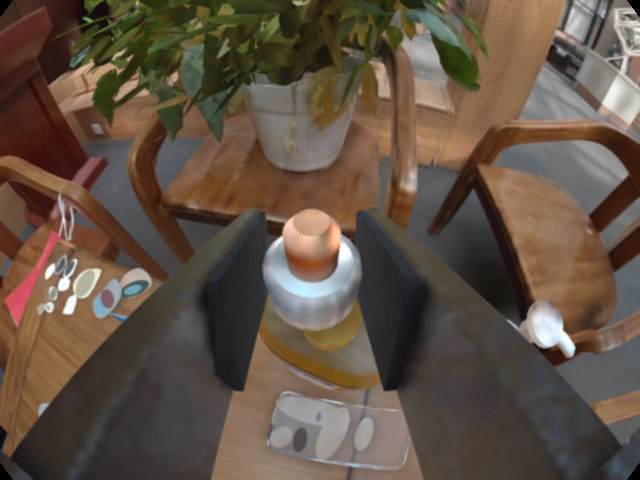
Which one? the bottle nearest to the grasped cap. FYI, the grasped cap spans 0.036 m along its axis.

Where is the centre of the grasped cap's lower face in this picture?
(313, 290)

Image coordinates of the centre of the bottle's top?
(331, 314)

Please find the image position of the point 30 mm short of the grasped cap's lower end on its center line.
(311, 237)

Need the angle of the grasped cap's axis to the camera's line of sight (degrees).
28.2°

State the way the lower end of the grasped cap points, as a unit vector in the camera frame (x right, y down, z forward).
[-0.01, 0.63, 0.78]

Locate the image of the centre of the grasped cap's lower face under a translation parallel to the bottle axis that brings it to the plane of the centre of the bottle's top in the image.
(313, 303)

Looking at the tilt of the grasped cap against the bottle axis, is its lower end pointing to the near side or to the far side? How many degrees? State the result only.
Near side, 6.6°

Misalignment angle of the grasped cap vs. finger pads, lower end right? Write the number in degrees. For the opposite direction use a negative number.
+0.6

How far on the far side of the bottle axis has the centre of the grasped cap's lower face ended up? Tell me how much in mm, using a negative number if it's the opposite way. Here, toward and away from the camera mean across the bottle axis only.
+4.3

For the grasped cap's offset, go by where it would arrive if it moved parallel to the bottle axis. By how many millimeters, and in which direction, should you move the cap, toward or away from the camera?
4.3 mm toward the camera

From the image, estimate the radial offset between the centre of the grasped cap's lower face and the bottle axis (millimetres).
8.7 mm
